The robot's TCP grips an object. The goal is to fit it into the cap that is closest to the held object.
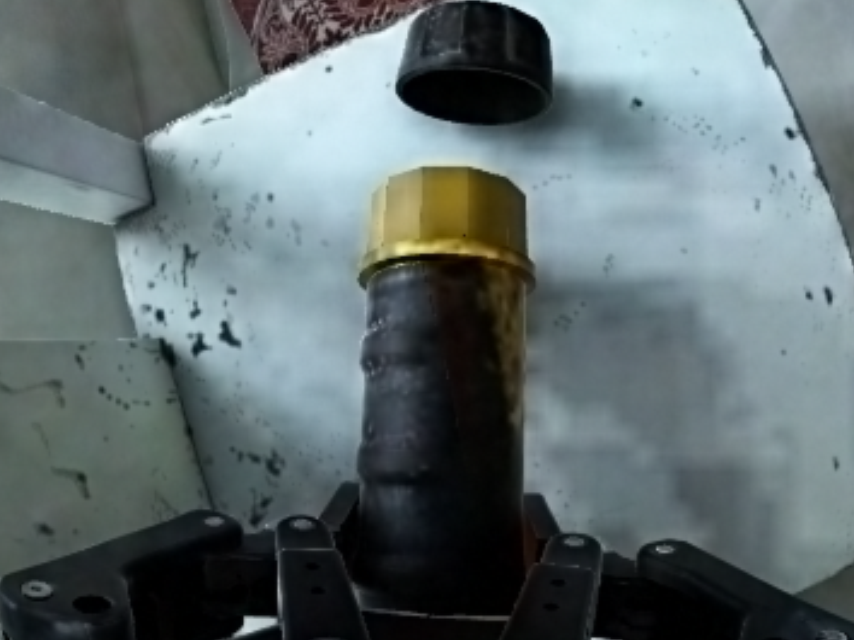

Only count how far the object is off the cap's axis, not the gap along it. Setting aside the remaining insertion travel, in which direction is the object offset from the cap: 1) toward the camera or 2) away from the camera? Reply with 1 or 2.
1

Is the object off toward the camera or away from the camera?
toward the camera

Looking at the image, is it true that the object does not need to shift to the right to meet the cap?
No

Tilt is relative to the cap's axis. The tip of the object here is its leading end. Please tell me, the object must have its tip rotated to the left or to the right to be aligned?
To the right.

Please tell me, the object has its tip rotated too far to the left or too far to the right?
Too far to the left.

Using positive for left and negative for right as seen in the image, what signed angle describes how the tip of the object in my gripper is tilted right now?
4°

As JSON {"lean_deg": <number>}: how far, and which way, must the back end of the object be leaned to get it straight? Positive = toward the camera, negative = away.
{"lean_deg": -14}
